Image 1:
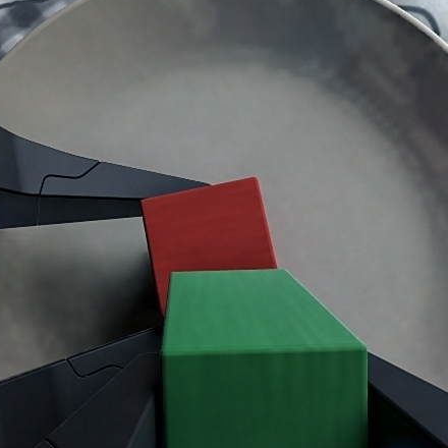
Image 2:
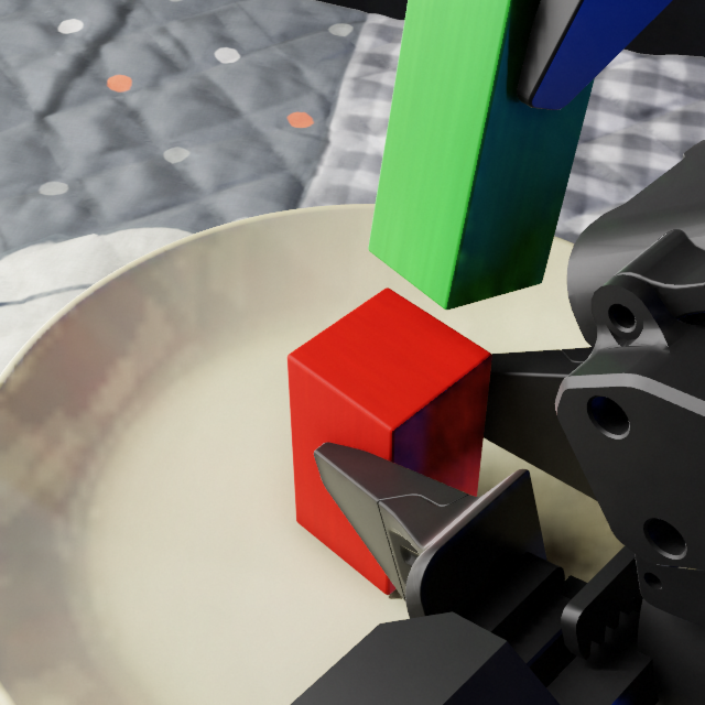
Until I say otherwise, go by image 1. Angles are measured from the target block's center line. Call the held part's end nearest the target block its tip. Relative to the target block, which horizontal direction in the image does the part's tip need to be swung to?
Right

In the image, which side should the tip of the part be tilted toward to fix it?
Right

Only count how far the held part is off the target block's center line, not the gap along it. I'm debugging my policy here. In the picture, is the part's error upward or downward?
Downward

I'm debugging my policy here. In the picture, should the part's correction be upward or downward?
Upward

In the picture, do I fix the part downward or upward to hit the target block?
Fix it upward in the picture.

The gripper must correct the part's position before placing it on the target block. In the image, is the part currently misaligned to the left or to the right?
To the right

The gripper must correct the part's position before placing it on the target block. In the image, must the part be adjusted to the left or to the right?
To the left

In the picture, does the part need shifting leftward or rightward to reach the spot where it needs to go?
It needs shifting leftward.

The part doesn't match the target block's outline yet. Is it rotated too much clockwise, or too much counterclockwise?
It's rotated too much clockwise.

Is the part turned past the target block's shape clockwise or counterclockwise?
clockwise

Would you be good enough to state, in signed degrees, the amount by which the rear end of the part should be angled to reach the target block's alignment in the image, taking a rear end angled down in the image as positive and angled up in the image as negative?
-12.3°

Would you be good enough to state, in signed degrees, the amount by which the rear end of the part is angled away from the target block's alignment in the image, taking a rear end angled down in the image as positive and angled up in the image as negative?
+12.3°
